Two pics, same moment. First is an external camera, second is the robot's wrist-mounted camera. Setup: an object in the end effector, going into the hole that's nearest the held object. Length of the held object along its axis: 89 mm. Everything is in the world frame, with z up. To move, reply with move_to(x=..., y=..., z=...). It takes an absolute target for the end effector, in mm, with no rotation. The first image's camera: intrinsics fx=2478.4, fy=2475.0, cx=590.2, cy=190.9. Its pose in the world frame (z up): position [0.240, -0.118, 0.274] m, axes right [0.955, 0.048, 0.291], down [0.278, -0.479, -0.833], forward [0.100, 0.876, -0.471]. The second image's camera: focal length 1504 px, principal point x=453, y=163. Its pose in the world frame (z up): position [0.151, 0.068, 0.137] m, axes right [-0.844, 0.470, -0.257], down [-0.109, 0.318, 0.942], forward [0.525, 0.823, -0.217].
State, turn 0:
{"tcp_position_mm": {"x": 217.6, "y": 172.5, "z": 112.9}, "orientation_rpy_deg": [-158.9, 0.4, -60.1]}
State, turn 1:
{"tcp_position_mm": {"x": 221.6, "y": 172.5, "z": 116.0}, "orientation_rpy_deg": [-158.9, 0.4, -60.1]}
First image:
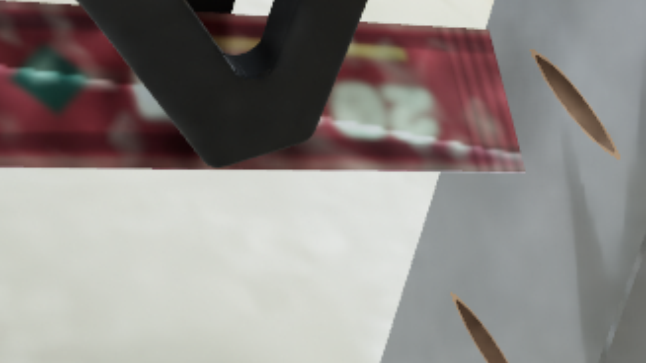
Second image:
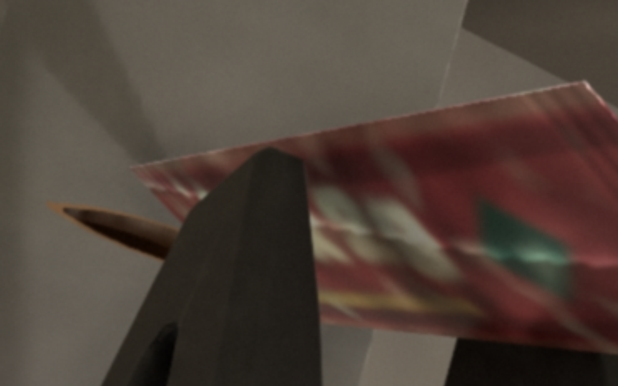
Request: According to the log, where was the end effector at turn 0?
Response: {"x": 217.6, "y": 172.5, "z": 112.9}
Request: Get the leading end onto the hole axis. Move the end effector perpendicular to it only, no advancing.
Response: move_to(x=221.7, y=172.4, z=115.9)
